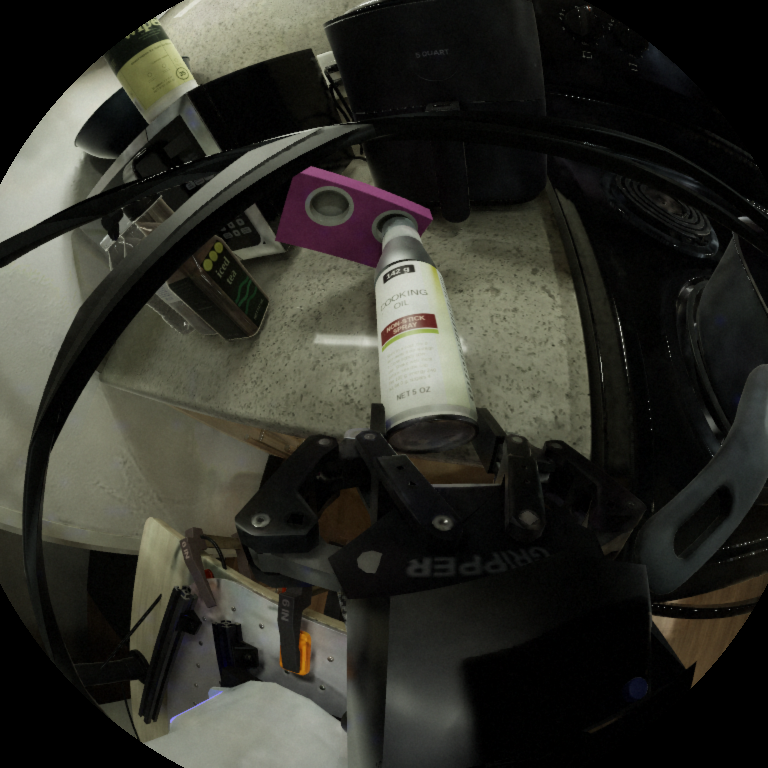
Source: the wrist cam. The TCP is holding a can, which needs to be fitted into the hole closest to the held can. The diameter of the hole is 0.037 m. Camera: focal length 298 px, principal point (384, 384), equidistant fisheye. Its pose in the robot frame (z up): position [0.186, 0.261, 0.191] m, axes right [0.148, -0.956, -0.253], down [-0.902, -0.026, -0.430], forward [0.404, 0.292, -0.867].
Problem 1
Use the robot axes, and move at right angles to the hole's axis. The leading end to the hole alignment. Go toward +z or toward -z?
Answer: +z
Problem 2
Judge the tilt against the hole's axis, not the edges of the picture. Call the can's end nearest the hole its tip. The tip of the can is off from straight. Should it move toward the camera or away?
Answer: toward
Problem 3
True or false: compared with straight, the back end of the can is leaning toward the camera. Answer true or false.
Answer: true
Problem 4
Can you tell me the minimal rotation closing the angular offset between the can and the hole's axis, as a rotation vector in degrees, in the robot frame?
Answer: [1, -4, -2]
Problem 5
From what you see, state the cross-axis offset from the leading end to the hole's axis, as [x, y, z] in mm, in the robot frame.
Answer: [-0.7, 3.4, 2.0]
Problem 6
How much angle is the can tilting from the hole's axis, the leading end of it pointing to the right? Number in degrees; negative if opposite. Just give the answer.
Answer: -1.2
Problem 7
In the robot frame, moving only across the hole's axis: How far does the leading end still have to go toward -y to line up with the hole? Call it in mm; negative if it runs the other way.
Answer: -3.4
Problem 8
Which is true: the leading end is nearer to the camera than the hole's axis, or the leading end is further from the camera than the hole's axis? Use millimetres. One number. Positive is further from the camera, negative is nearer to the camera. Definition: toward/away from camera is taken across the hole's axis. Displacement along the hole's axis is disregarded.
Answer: 1.6
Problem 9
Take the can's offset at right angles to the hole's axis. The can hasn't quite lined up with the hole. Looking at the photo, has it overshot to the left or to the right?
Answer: It has overshot to the right.
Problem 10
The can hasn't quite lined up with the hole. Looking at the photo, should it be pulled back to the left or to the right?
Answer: It should be pulled back to the left.
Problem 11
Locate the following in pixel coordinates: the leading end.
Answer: (398, 230)
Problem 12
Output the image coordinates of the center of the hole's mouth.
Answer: (394, 228)
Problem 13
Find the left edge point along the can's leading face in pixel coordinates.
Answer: (381, 232)
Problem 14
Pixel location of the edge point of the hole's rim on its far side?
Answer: (396, 243)
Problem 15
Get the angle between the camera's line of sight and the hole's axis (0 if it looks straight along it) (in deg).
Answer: 33.5°
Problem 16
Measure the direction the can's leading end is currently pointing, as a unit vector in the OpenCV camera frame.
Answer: [-0.05, -0.86, 0.51]
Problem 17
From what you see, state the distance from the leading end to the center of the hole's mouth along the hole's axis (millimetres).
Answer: 1.2 mm
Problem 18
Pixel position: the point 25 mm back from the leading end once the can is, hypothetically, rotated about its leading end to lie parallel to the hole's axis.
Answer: (400, 244)
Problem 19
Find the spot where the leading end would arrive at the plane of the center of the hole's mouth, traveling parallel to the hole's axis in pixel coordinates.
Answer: (398, 229)
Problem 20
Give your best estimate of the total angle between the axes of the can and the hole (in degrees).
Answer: 4.0°
